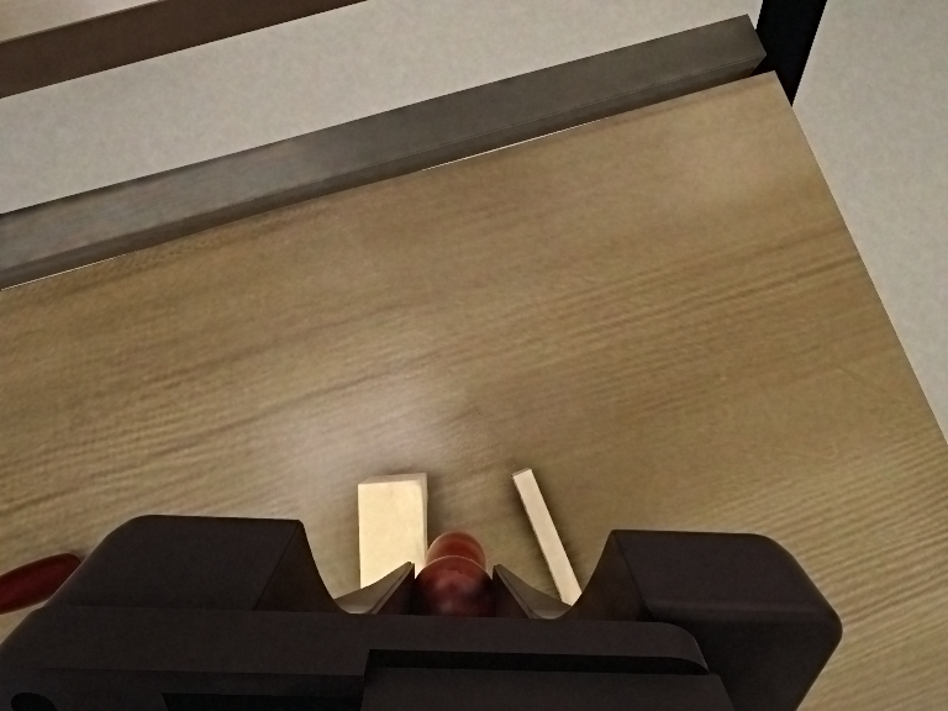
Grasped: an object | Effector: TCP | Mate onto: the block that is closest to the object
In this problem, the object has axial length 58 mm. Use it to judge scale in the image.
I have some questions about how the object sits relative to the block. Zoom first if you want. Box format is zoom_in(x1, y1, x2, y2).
zoom_in(320, 380, 620, 680)
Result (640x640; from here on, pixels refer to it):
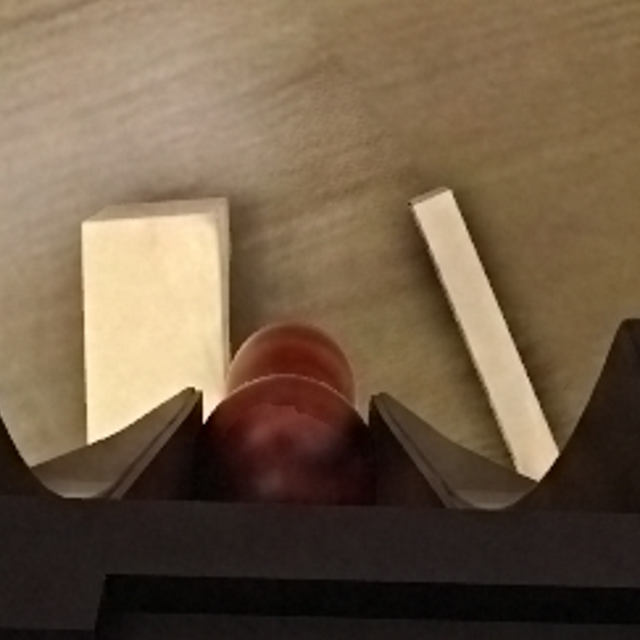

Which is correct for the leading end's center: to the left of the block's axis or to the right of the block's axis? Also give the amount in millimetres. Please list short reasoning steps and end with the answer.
Leading end at (291, 385), block at (155, 370)
Gap along the axis ≈ 15.6 mm
Pushed straight on, it lands at (292, 362)
Its miss has a component of 130.2 px to the right
Scale that way ≈ 4.84 px/mm
Offset = 130.2 / 4.84 = 26.9 mm
Answer: Right, 26.9 mm

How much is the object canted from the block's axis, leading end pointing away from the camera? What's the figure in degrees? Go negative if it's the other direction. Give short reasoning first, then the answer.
If it were straight, the object would be seen about 16° from end-on
It's seen about 15° from end-on
Its tail end leans 16 - 15 = 1° nearer to the camera, so its leading end points further from the camera
Answer: 1

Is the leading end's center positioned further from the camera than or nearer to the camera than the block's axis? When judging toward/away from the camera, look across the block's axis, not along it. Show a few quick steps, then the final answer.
Leading end at (291, 385), block at (155, 370)
Gap along the axis ≈ 15.6 mm
Pushed straight on, it lands at (292, 362)
Its miss has a component of 44.0 px nearer to the camera
Scale that way ≈ 5.1 px/mm
Offset = 44.0 / 5.1 = 8.6 mm
Answer: Nearer

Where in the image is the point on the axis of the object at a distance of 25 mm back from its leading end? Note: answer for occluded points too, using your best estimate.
(288, 428)

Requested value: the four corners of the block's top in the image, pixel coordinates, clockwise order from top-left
(79, 221), (218, 211), (233, 524), (88, 536)

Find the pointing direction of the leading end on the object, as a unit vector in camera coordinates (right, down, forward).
[-0.02, 0.16, 0.99]

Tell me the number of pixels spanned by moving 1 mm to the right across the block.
4.9

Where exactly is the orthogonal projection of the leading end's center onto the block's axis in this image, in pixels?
(143, 393)

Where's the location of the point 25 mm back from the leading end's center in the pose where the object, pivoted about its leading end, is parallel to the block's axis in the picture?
(290, 431)

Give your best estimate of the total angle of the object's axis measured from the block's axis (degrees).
1°
